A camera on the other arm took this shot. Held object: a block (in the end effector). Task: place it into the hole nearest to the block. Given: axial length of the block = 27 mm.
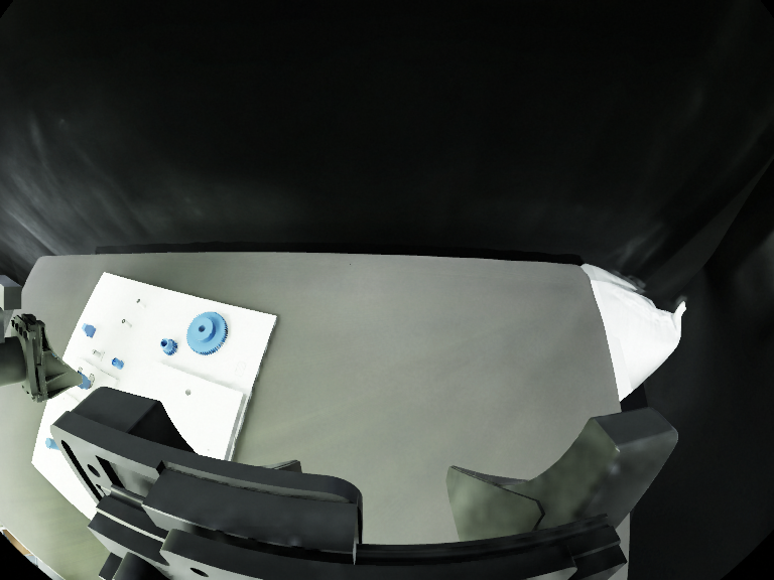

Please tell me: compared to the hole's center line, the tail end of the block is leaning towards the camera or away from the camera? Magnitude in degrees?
Hard to tell from this view: probably between 13° towards and 18° away. I'd look again from closer, or from another side.
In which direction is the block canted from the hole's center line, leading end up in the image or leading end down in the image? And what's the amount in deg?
Can't tell exactly from this view: somewhere between 16° up and 15° down. I'd look again from closer, or from another side.
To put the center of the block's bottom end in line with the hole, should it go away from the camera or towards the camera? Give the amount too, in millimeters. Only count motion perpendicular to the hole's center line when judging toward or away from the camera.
Unclear from this view: somewhere between 1.0 mm away and 13.0 mm away. A closer look or another angle would help.
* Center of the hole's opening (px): (90, 381)
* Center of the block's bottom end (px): (88, 385)
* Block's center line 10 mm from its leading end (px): (83, 382)
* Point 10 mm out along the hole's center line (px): (86, 379)
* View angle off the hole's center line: 50°
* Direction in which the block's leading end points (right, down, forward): [0.02, 0.59, 0.80]
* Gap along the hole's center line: 6.7 mm
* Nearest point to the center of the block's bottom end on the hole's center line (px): (87, 380)
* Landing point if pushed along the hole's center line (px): (91, 386)
